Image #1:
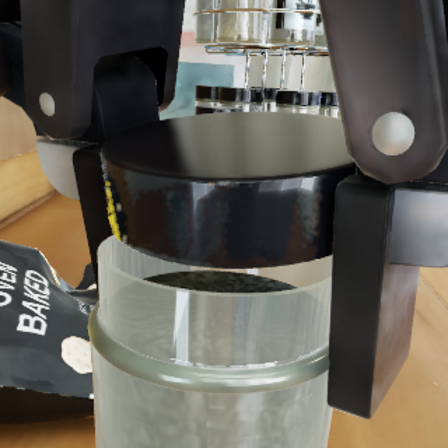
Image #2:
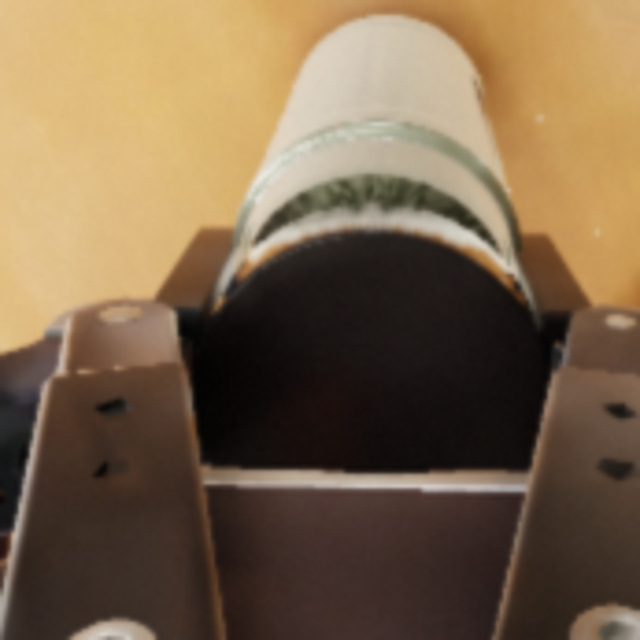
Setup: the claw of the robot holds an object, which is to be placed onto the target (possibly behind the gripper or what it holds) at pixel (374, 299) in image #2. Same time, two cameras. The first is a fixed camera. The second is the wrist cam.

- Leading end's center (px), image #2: (374, 360)
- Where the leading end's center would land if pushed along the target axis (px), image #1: (241, 243)
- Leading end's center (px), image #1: (243, 212)
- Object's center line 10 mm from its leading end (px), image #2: (372, 395)
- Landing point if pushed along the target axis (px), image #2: (375, 338)
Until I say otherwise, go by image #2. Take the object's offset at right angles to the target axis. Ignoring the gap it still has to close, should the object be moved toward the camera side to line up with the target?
Yes
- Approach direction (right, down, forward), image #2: [0.00, -0.37, 0.93]
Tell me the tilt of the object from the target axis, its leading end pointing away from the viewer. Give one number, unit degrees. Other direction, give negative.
9
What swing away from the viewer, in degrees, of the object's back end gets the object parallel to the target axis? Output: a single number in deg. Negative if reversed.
9
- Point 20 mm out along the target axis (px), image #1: (229, 122)
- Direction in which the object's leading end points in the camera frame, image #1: [0.03, 0.86, 0.51]
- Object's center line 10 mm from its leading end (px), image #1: (242, 152)
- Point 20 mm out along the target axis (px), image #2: (368, 386)
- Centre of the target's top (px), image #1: (222, 251)
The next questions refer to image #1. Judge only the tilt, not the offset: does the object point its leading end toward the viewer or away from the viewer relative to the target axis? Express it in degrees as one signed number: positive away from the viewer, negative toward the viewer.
7
